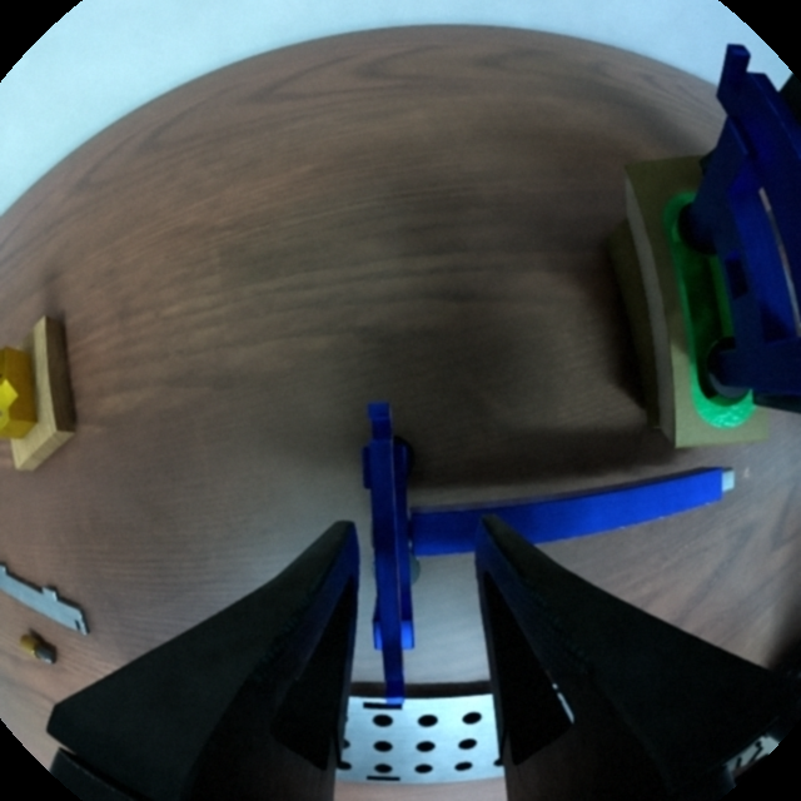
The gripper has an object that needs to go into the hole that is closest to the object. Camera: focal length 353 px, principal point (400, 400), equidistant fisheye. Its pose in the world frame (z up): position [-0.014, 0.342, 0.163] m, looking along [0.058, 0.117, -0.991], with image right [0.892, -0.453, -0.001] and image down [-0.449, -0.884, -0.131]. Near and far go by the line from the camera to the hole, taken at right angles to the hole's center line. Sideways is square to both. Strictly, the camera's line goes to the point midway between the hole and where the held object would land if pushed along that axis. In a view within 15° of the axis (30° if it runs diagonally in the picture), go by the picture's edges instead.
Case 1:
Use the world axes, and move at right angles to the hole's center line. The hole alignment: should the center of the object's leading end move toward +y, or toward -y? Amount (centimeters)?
0.16 cm -y
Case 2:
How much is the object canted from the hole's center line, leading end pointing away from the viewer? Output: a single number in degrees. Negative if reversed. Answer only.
-3
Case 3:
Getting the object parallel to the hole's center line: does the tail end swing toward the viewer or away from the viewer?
Toward
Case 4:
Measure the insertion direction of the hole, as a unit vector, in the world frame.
[0.59, -0.10, -0.80]
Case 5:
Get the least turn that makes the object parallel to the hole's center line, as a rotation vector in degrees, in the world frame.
[-1, -3, -1]
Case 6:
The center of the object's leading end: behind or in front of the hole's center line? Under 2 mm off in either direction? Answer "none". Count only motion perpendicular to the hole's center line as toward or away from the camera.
none
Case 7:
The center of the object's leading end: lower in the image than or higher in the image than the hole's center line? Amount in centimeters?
0.16 cm higher
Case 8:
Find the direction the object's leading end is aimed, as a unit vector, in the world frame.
[0.55, -0.08, -0.83]
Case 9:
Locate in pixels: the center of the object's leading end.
(718, 296)
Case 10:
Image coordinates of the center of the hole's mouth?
(716, 303)
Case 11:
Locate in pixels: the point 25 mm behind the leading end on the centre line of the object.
(741, 281)
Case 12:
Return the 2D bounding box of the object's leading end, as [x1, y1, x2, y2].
[676, 205, 752, 397]
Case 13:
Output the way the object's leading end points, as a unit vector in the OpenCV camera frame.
[0.53, -0.07, 0.85]
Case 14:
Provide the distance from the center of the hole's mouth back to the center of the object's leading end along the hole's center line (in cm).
0.40
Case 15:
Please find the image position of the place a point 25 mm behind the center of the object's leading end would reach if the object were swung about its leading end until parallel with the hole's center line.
(737, 281)
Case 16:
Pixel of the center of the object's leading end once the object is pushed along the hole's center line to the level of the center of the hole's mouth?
(716, 298)
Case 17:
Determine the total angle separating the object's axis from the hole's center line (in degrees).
3
